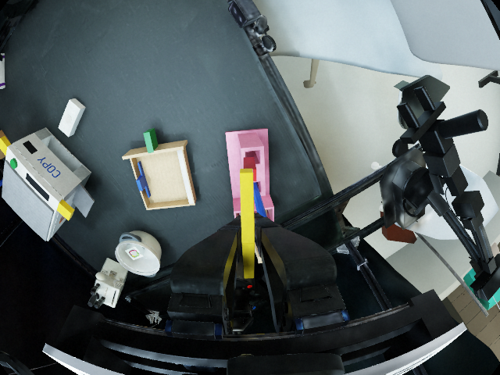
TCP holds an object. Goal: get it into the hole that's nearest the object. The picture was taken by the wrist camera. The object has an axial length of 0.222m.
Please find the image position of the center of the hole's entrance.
(253, 158)
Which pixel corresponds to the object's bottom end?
(248, 162)
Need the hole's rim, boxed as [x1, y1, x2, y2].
[245, 150, 260, 165]
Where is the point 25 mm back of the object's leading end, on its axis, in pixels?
(249, 167)
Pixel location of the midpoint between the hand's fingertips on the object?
(247, 219)
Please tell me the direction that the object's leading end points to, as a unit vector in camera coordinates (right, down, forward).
[-0.03, -0.37, 0.93]
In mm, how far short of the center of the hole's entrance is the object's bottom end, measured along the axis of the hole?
Can't tell exactly at this size: roughly 0 to 28 mm. A closer look would help.
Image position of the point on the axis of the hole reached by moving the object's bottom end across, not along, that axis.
(254, 161)
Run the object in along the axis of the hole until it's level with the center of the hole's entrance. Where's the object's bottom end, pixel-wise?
(247, 158)
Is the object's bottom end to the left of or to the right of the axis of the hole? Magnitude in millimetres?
7.7 mm left
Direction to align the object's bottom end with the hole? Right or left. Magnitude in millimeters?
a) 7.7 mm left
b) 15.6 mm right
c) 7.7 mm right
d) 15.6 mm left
c
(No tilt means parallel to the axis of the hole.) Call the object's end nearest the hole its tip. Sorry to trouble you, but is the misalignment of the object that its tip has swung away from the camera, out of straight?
Yes
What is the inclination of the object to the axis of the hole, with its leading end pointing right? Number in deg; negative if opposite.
+2
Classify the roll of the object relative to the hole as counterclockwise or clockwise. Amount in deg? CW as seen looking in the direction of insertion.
3° clockwise
